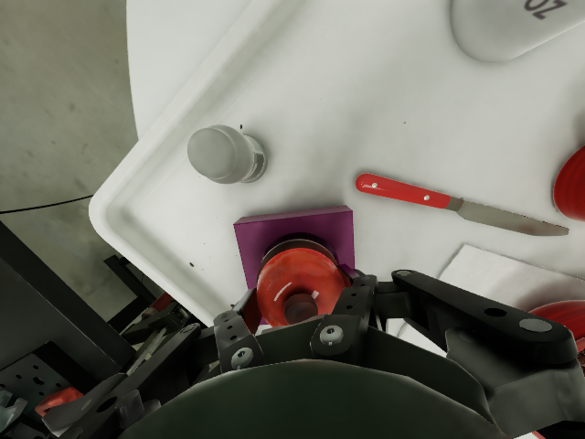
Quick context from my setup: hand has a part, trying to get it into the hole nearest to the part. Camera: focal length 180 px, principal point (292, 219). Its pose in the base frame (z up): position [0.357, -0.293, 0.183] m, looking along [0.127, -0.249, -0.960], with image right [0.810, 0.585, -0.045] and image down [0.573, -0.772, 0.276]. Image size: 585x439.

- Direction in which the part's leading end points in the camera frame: [-0.01, -0.12, 0.99]
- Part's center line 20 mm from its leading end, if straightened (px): (298, 294)
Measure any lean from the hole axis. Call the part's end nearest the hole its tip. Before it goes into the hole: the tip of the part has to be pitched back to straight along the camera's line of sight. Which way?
Toward the lens
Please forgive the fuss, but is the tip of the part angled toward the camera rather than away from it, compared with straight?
No
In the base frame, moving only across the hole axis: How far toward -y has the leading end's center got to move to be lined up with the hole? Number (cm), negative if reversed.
-0.1
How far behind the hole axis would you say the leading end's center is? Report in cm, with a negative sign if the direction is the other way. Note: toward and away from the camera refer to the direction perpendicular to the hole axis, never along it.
0.0
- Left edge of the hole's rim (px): (261, 268)
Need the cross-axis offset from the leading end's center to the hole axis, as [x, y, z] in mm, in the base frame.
[0.7, 0.7, 0.0]
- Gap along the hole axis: 1.6 cm
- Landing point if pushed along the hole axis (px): (299, 269)
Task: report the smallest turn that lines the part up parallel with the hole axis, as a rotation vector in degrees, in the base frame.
[9, 3, 0]
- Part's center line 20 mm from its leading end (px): (299, 290)
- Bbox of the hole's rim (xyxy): [261, 232, 339, 301]
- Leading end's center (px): (298, 279)
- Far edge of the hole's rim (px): (299, 301)
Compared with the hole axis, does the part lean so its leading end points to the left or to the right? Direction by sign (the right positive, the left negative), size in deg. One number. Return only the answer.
-3
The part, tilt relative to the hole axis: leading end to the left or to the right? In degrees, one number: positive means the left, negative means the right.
3
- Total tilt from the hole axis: 9°
